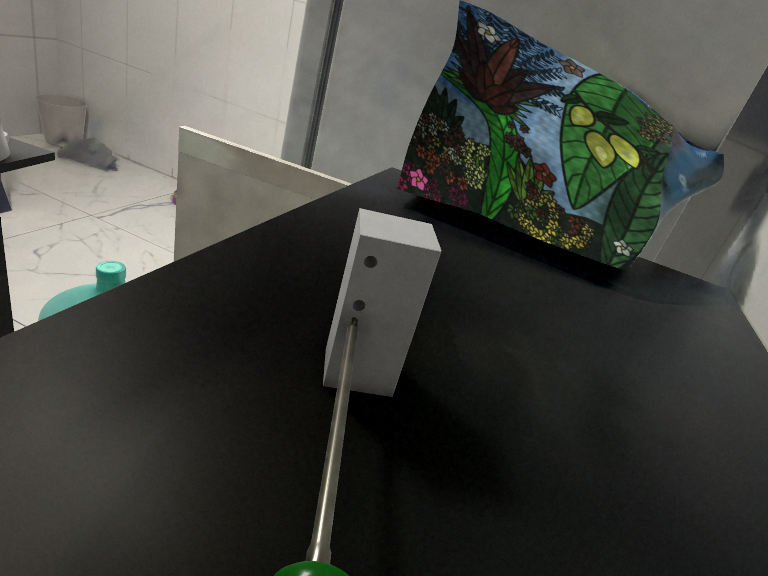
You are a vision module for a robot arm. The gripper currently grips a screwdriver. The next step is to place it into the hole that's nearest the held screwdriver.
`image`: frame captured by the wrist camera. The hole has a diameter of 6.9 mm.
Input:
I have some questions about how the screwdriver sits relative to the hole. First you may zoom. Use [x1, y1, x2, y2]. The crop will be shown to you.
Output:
[310, 270, 410, 370]
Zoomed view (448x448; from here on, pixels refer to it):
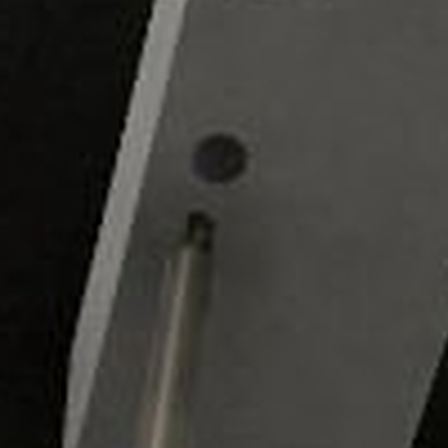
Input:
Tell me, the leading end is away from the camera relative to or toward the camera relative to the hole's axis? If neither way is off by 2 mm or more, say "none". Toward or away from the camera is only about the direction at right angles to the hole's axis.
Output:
Away
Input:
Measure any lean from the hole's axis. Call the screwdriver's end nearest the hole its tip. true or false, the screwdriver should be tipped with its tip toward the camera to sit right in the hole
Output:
true
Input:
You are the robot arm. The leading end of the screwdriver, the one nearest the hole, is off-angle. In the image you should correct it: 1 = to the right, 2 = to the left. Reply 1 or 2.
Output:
2
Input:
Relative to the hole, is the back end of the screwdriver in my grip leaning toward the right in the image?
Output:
No
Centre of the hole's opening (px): (219, 159)
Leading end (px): (198, 214)
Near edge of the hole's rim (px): (219, 134)
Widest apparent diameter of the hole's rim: 58 px
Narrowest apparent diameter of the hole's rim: 49 px
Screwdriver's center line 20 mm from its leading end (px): (185, 297)
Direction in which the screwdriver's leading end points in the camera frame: [0.02, -0.41, 0.91]
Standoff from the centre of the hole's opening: 2 mm
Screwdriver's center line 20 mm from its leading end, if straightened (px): (198, 310)
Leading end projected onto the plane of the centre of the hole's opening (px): (198, 204)
